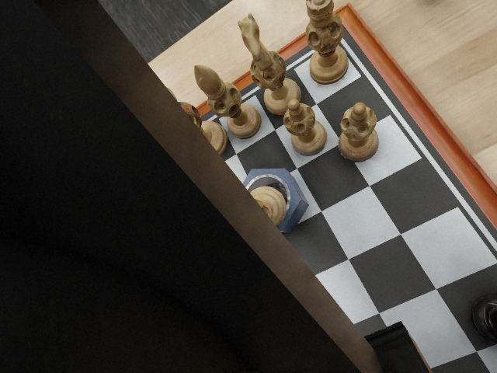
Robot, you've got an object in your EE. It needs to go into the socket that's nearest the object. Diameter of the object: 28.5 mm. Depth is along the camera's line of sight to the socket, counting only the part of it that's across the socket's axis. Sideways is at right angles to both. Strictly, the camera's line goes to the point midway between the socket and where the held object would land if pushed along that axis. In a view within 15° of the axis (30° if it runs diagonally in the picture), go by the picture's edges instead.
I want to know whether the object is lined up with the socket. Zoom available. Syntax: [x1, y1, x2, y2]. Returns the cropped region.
[210, 160, 310, 260]
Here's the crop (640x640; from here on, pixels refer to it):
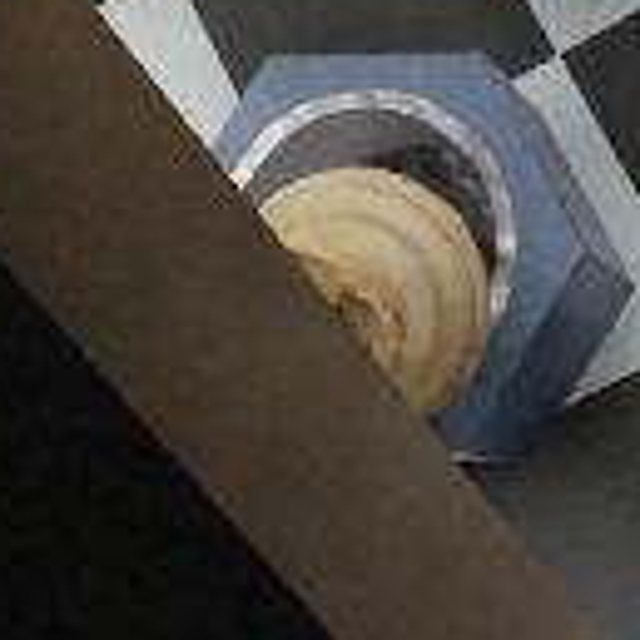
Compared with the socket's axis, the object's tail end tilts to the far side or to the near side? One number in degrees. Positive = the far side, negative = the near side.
-12
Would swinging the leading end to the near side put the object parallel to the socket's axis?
Yes
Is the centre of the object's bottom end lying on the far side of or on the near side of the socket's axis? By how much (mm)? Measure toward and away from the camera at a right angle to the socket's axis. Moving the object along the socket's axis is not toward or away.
Near side, 4.1 mm
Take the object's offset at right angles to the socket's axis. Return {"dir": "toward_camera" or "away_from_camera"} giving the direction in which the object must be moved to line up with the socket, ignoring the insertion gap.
{"dir": "away_from_camera"}
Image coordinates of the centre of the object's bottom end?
(358, 301)
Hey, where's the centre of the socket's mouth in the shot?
(360, 246)
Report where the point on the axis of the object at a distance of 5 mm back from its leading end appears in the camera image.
(350, 308)
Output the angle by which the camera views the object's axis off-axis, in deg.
13°
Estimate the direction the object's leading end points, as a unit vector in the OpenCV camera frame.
[0.23, -0.07, 0.97]
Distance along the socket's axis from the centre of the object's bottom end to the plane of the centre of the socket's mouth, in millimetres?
5.1 mm
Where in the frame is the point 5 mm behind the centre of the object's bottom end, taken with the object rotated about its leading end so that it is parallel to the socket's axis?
(344, 296)
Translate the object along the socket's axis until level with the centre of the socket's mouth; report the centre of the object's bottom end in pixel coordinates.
(372, 307)
